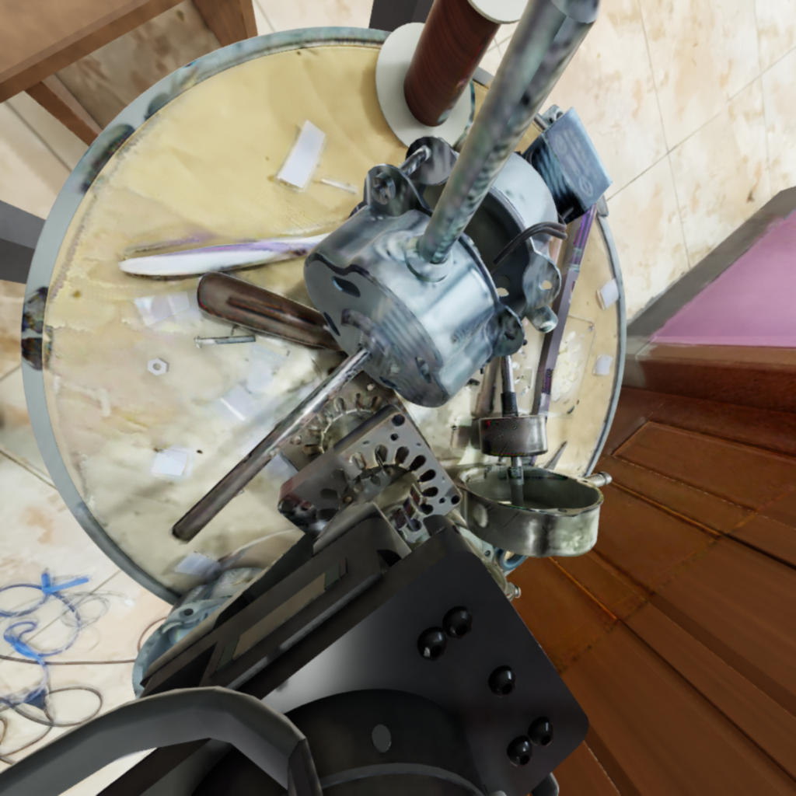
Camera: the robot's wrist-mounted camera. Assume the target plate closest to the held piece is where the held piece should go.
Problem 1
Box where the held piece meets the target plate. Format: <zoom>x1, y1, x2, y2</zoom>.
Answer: <zoom>190, 330, 540, 680</zoom>
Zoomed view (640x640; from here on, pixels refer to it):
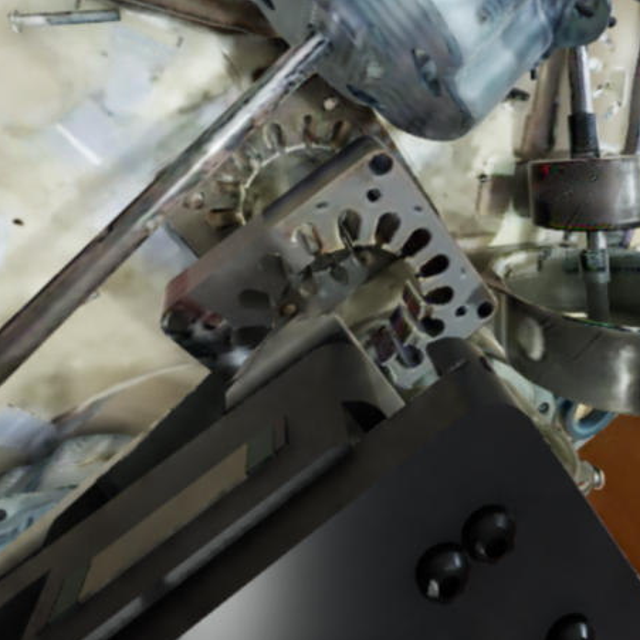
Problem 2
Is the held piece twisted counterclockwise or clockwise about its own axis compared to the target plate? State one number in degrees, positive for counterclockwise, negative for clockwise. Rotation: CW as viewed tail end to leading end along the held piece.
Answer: 3
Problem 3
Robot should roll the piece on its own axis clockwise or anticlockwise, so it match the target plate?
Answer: clockwise
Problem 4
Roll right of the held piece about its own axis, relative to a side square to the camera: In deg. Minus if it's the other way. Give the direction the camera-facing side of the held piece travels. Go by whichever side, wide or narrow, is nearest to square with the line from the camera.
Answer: -16
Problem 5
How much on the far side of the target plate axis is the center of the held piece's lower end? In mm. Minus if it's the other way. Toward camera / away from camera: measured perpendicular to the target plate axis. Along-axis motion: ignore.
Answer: 19
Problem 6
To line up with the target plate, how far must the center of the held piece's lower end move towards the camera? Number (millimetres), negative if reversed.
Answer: 19
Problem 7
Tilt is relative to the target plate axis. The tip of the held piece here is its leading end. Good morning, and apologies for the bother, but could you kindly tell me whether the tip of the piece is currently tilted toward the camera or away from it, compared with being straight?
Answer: Toward
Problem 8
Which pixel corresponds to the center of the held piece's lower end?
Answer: (339, 289)
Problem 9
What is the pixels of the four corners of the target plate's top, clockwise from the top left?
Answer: (137, 192), (340, 55), (447, 224), (279, 351)
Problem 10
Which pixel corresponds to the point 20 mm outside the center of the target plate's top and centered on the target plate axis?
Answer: (319, 234)
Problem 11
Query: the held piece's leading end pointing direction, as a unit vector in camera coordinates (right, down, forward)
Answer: [-0.32, -0.29, 0.90]
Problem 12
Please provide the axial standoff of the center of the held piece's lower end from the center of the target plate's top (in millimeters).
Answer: 21
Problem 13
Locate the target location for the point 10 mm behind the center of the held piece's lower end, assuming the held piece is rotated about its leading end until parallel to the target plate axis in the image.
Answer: (346, 307)
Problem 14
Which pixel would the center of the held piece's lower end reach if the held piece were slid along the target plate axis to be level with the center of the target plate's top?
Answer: (326, 258)
